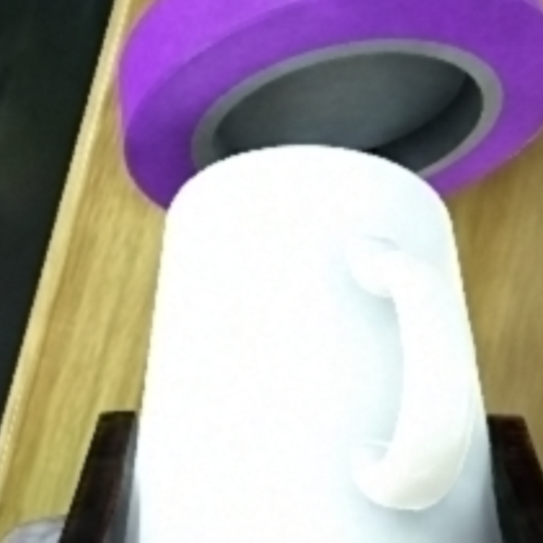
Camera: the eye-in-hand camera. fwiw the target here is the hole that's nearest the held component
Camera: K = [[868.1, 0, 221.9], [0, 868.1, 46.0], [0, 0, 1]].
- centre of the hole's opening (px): (347, 133)
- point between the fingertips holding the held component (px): (309, 428)
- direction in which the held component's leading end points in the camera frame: [0.04, -0.75, 0.66]
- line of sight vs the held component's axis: 59°
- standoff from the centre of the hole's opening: 1.6 cm
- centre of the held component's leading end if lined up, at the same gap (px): (363, 190)
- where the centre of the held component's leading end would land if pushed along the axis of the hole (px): (294, 154)
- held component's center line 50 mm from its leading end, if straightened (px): (356, 427)
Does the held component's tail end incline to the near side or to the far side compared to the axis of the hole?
near side
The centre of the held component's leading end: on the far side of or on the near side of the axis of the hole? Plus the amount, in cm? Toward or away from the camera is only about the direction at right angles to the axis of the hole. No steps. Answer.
far side, 0.4 cm
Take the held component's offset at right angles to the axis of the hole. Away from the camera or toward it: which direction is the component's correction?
Toward the camera.
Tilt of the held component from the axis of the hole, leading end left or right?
right
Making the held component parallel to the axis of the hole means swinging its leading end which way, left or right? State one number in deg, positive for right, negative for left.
-9
